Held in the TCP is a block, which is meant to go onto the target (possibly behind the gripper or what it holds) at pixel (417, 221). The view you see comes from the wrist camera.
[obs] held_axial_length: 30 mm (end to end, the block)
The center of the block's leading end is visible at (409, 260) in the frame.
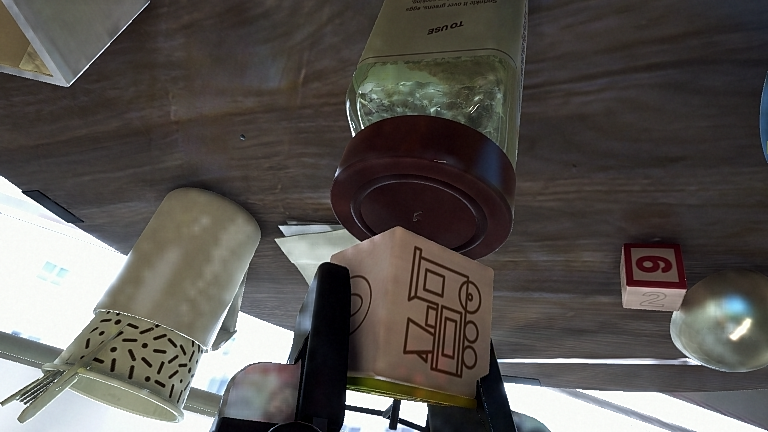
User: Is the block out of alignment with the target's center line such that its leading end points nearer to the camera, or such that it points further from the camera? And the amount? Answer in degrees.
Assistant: 9° nearer

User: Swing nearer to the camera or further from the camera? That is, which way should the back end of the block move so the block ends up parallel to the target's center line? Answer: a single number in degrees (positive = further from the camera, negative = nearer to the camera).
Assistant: -9

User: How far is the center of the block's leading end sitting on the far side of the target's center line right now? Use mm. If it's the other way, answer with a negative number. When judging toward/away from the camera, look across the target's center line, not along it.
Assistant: 3

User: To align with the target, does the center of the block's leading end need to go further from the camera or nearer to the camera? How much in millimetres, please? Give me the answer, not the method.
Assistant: 3 mm nearer

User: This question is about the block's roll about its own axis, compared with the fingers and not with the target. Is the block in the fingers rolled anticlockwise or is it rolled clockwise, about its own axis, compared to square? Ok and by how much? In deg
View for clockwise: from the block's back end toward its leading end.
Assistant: 13° clockwise

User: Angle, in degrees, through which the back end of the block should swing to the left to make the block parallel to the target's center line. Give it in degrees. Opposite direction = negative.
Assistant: 4

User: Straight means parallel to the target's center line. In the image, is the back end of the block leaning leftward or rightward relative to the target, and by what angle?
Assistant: Rightward, 4°

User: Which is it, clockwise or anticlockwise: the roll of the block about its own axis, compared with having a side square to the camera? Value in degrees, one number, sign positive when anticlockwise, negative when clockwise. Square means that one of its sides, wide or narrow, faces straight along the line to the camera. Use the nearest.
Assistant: -34

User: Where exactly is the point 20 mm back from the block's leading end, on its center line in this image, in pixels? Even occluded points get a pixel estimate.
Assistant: (396, 347)

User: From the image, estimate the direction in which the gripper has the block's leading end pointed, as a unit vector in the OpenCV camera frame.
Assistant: [0.16, -0.89, 0.42]

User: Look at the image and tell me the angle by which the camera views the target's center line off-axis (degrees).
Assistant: 57

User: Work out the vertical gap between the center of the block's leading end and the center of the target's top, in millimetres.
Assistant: 10

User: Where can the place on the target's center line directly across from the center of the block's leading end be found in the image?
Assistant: (409, 255)

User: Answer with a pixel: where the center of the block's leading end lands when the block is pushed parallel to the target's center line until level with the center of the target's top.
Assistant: (416, 227)

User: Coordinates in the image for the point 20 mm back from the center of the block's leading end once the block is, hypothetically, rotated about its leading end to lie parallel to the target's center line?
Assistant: (390, 342)
